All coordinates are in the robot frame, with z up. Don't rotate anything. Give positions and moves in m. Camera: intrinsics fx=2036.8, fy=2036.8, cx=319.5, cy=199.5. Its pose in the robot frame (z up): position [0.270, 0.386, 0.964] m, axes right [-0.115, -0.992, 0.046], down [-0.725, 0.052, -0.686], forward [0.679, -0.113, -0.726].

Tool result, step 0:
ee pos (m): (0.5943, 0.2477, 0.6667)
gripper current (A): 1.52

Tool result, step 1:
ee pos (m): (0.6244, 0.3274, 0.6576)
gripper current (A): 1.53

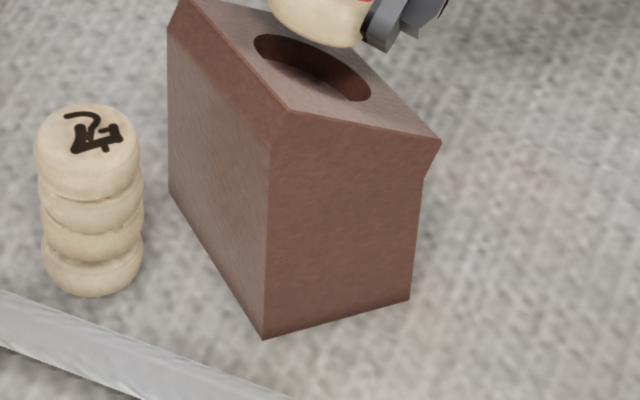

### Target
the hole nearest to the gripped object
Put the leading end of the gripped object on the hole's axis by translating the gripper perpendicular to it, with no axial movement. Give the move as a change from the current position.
(-0.0013, -0.0041, -0.0016)
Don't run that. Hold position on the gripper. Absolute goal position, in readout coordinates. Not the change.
(0.6244, 0.3274, 0.6576)
